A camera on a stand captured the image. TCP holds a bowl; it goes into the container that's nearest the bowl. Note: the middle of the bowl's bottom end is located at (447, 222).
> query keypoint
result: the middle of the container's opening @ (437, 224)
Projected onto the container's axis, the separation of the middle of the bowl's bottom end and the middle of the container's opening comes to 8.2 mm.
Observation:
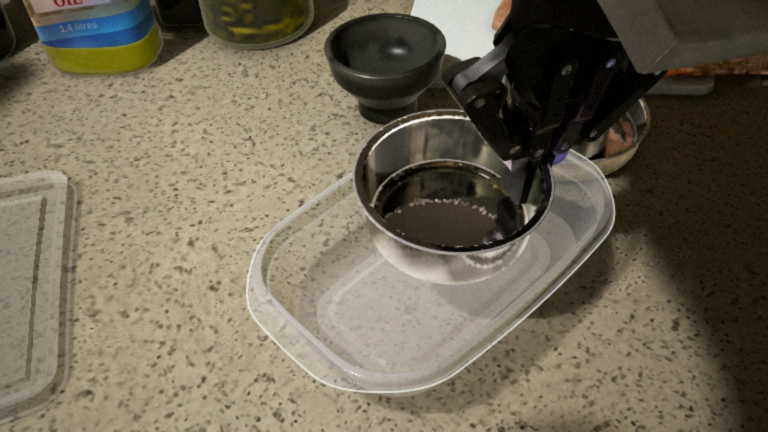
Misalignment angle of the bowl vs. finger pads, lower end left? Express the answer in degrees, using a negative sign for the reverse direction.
-7
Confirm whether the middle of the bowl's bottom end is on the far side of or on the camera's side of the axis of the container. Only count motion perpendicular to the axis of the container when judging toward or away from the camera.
camera's side
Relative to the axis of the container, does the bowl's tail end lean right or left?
right
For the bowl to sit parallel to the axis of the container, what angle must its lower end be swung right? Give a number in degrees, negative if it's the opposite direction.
3
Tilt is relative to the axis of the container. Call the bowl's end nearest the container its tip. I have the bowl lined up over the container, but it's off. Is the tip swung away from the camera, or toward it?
Away from the camera.
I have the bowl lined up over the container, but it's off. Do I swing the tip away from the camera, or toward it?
Toward the camera.
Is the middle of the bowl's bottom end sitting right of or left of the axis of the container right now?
right
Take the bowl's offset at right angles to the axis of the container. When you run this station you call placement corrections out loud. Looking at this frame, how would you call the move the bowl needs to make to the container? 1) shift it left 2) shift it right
1
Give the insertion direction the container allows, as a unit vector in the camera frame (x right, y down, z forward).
[0.04, 0.71, 0.70]
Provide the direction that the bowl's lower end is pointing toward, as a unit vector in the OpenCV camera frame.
[0.00, 0.63, 0.77]
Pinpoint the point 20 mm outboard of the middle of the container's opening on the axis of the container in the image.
(438, 201)
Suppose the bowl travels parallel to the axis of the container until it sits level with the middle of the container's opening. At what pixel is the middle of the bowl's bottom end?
(447, 232)
